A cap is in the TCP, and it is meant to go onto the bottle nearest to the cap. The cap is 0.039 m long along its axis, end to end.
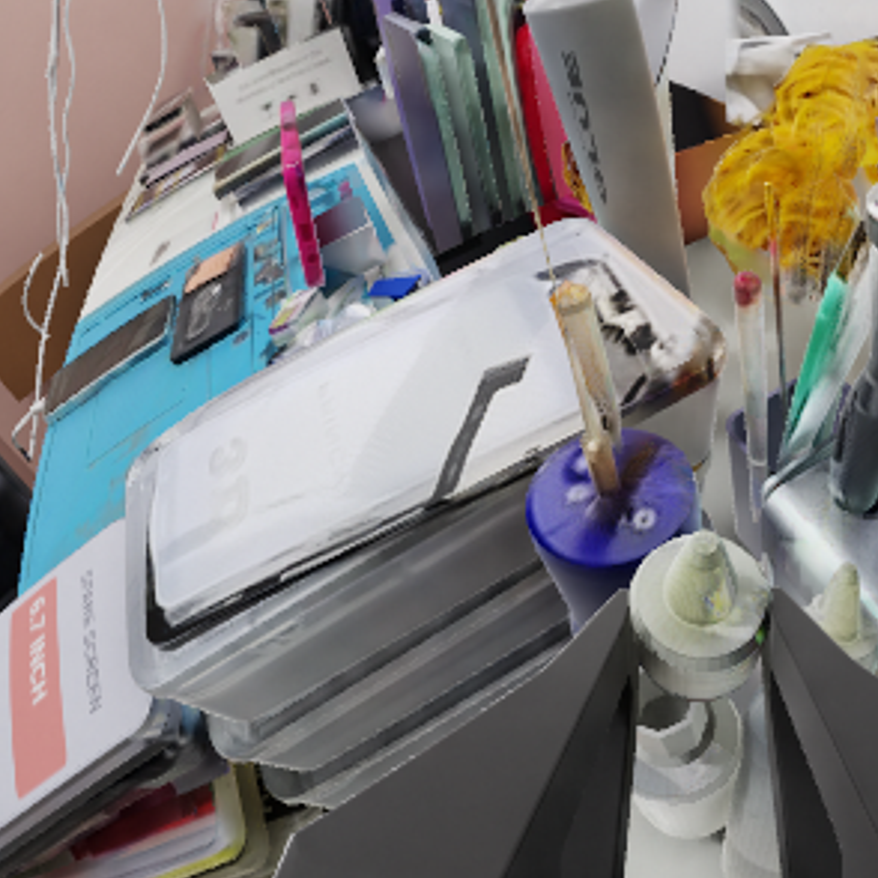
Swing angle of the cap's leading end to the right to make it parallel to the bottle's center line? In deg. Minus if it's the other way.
4

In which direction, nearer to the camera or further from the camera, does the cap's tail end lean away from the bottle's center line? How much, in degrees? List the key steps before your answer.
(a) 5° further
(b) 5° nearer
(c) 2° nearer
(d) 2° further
Leading end at (697, 642)
30 mm back along its center line: (698, 569)
If it were straight, that would be at (677, 558)
The difference has a component of 16.7 px nearer to the camera
At about 6.11 px/mm, that's 16.7 / 6.11 = 2.7 mm
Its tail end leans asin(2.7 / 30) = 5° that way, so its leading end points further from the camera
Final answer: b

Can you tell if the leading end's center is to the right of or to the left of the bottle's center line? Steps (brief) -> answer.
Leading end at (697, 642), bottle at (657, 698)
Gap along the axis ≈ 25.3 mm
Pushed straight on, it lands at (708, 688)
Its miss has a component of 51.2 px to the right
Scale that way ≈ 4.72 px/mm
Offset = 51.2 / 4.72 = 10.8 mm
Final answer: Right
